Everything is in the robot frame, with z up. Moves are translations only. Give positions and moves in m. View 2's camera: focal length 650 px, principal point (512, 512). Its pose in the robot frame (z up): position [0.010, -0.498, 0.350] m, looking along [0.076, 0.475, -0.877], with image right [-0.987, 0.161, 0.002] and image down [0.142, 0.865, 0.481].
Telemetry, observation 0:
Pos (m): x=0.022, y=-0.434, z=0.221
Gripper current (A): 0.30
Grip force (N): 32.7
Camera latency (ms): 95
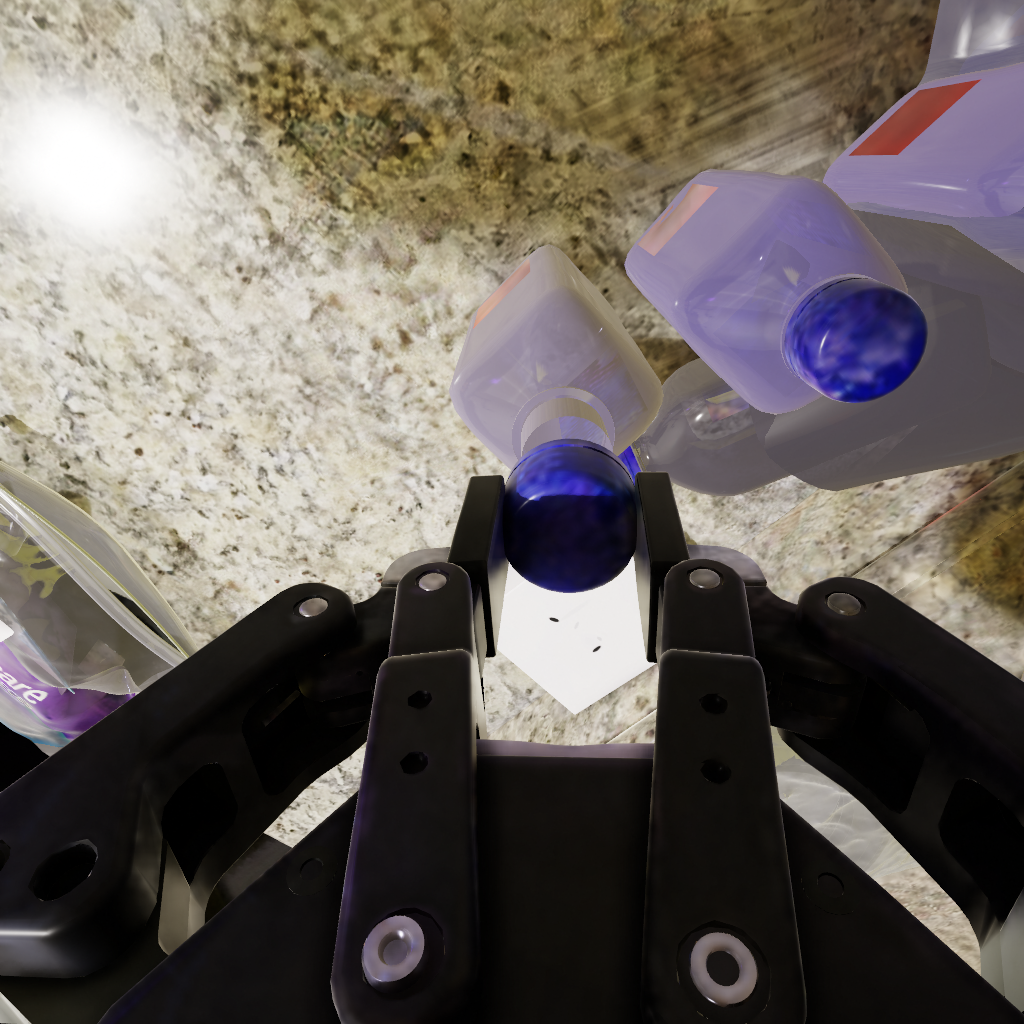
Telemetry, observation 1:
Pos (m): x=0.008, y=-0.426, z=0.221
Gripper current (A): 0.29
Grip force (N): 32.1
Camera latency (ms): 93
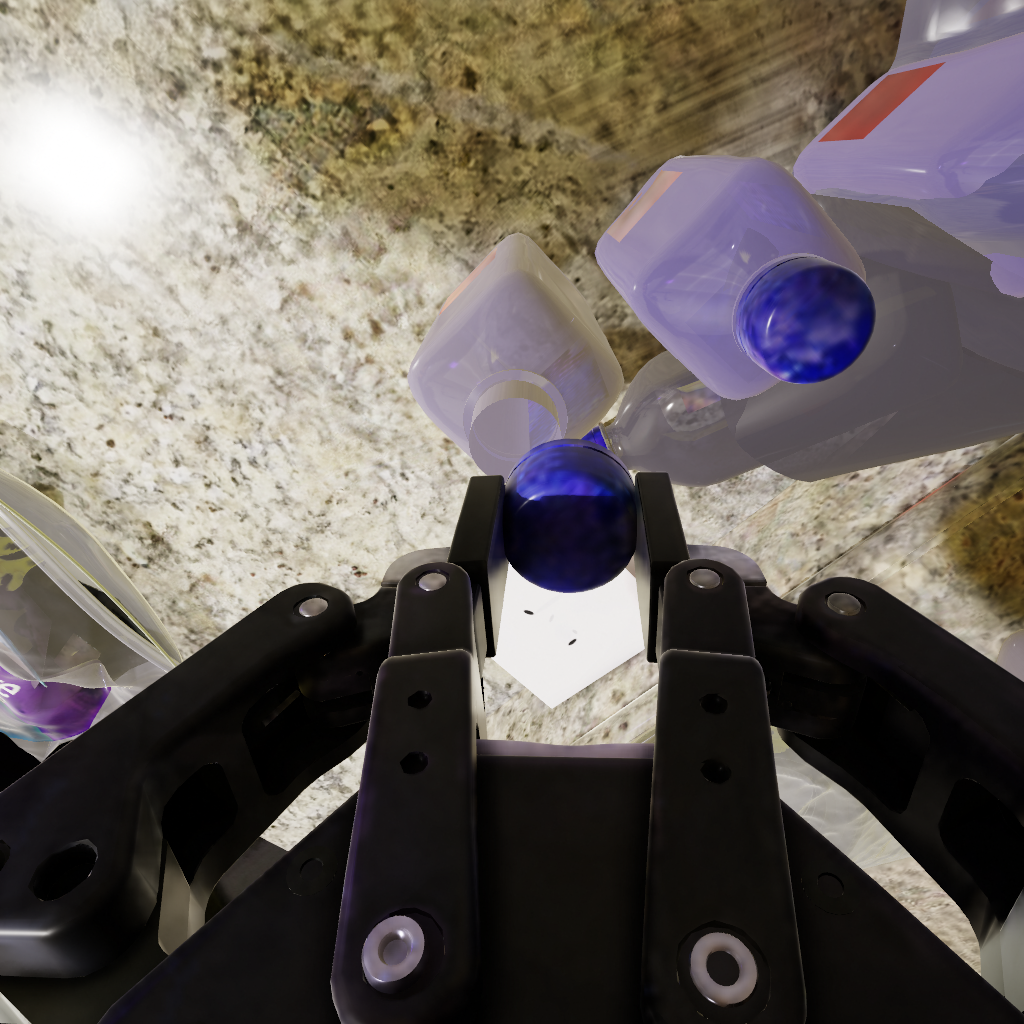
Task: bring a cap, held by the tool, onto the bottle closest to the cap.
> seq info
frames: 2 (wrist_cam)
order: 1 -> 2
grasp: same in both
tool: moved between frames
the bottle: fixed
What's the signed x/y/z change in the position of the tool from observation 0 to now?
x=-0.014, y=0.008, z=0.000
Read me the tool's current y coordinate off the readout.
-0.426
